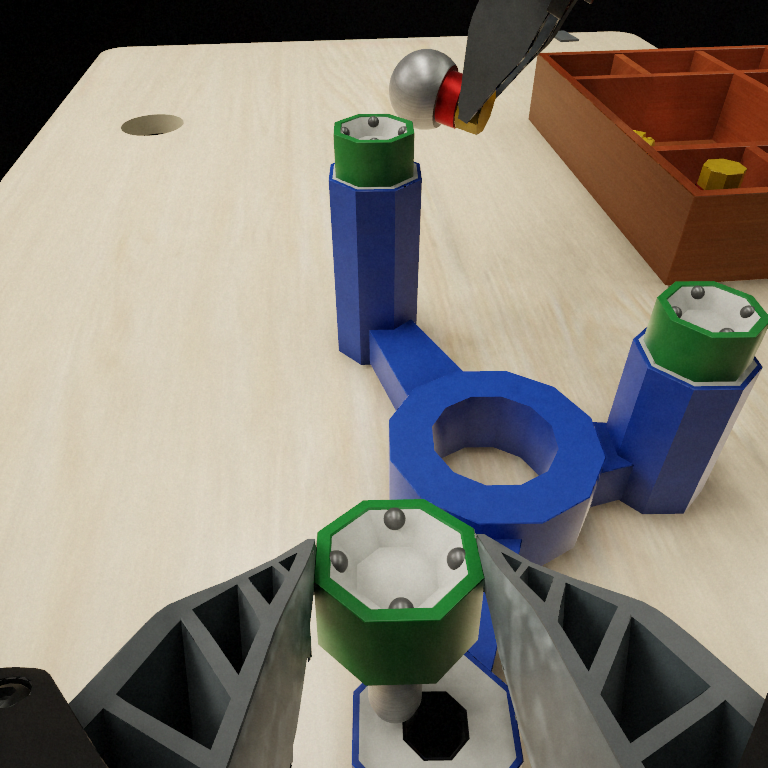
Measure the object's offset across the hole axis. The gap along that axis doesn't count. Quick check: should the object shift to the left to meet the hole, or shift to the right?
It should shift to the right.
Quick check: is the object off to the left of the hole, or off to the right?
It's off to the left.
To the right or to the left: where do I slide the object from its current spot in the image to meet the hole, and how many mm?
To the right, 9.0 mm
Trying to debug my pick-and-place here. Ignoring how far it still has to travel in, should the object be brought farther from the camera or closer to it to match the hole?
Closer
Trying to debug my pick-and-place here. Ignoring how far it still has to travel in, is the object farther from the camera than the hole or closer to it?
Farther
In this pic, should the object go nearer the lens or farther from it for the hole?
Nearer
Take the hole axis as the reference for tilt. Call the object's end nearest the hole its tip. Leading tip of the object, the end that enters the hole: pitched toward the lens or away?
Toward the lens
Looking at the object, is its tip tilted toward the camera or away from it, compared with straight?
toward
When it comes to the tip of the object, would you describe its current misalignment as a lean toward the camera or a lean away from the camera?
Toward
